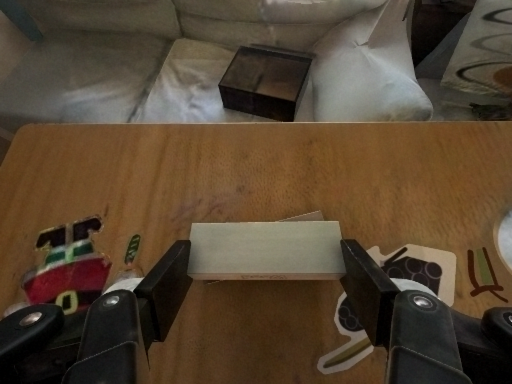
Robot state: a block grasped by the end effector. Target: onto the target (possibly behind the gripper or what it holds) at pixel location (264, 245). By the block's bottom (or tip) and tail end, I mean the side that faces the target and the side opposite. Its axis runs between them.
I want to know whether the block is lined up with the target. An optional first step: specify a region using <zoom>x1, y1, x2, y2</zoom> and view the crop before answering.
<zoom>190, 144, 430, 384</zoom>
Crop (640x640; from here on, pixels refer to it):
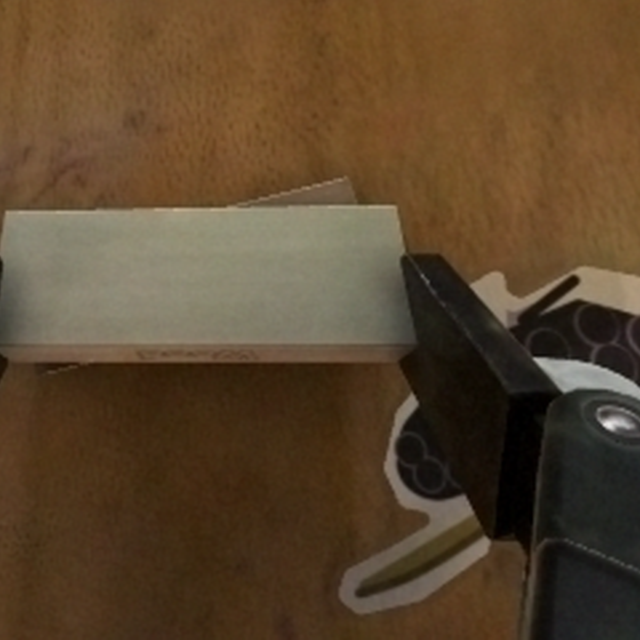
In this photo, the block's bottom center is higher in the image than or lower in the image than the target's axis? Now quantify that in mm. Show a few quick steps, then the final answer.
Bottom at [199, 295], target at [198, 271]
Gap along the axis ≈ 6.6 mm
Pushed straight on, it lands at [199, 297]
Its miss has a component of 25.7 px down in the image
Scale that way ≈ 4.87 px/mm
Offset = 25.7 / 4.87 = 5.3 mm
So: lower, 5.3 mm
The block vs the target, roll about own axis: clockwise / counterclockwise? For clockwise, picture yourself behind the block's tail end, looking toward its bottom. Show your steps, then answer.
Across its bottom, its midline runs from [16, 296] to [390, 293]
Matched to the target, that would run from [15, 341] to [377, 250]
So it's rolled about 14° clockwise
So: clockwise
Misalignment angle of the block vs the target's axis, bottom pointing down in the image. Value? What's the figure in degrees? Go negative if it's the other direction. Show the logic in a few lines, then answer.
Bottom at [199, 295]
10 mm back along its center line: [197, 280]
If it were straight, that would be at [198, 291]
The difference has a component of 11.2 px up in the image
At about 5.59 px/mm, that's 11.2 / 5.59 = 2.0 mm
Its tail end leans asin(2.0 / 10) = 12° that way, so its bottom points down in the image
So: 12
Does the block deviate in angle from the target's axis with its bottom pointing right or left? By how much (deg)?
right, 1 degree
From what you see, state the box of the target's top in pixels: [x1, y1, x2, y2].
[17, 174, 389, 377]
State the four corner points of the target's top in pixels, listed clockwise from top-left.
[17, 258], [349, 174], [389, 286], [34, 377]
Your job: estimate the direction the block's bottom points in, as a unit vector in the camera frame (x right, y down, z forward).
[0.07, 0.52, 0.85]
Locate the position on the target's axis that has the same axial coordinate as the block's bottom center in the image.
[198, 268]
